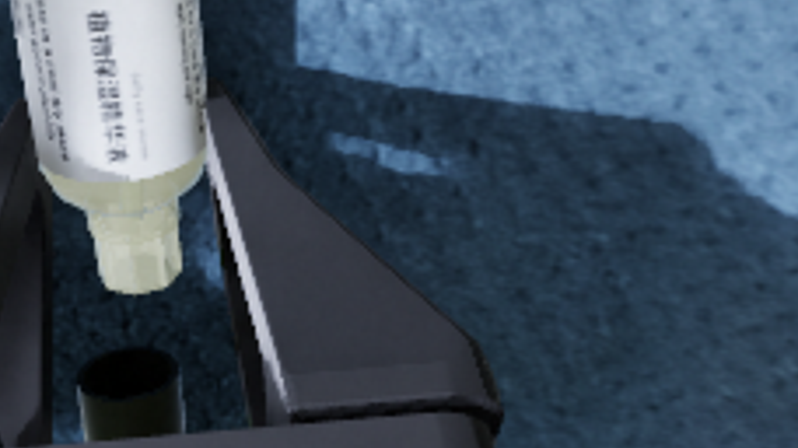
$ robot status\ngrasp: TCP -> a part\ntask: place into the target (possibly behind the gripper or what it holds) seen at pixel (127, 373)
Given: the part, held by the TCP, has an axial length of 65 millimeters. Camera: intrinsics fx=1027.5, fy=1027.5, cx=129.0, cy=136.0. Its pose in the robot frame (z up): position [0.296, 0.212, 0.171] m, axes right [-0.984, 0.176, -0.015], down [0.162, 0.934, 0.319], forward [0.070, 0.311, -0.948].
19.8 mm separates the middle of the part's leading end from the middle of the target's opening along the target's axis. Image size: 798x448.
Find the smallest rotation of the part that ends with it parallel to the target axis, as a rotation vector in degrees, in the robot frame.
[7, 0, 0]

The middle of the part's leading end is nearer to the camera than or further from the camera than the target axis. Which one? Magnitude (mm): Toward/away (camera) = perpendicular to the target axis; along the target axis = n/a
nearer, 1.6 mm

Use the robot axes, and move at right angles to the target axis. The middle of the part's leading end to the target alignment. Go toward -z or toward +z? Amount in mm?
-z, 1.2 mm

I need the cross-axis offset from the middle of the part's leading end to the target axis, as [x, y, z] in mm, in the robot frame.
[4.7, -0.3, -1.2]

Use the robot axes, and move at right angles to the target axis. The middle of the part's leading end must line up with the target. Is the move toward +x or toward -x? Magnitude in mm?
+x, 4.7 mm

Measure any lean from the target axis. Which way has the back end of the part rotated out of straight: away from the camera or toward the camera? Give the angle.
Toward the camera, 7.2°
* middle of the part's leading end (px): (140, 271)
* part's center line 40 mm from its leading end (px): (110, 47)
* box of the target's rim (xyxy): [83, 350, 171, 397]
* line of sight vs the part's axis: 57.6 degrees
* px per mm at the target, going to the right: 5.7
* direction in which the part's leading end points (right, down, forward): [0.12, 0.90, 0.42]
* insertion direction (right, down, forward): [0.12, 0.95, 0.30]
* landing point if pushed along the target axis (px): (153, 374)
